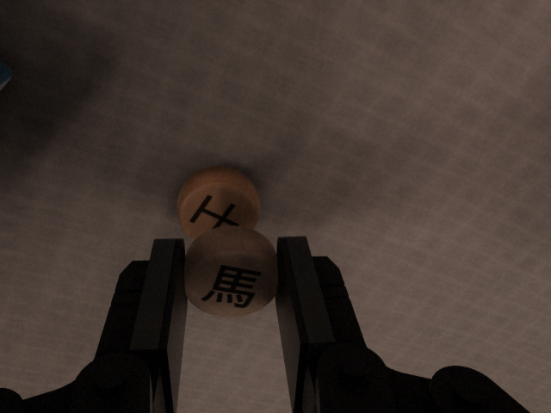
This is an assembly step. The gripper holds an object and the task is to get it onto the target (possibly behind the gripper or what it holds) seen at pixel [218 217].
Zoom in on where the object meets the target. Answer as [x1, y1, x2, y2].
[140, 160, 310, 330]
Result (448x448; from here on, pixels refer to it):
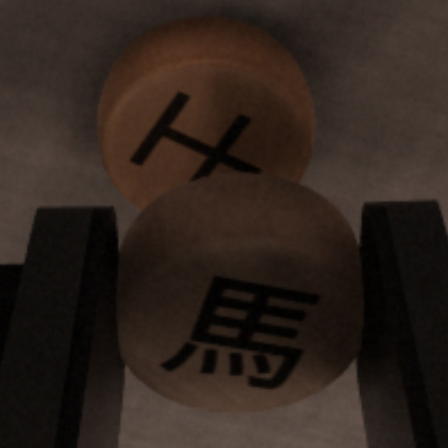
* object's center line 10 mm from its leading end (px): (241, 331)
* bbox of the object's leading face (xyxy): [118, 167, 359, 341]
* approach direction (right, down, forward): [-0.11, -0.59, 0.80]
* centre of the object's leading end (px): (240, 259)
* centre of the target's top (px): (207, 151)
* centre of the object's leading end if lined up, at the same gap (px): (209, 264)

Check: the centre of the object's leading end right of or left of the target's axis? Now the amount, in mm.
3 mm right

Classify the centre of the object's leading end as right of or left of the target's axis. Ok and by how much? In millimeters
3 mm right
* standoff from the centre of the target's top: 19 mm
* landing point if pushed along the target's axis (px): (234, 146)
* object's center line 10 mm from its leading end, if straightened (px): (243, 329)

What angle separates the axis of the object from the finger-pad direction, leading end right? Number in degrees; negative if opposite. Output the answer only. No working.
0
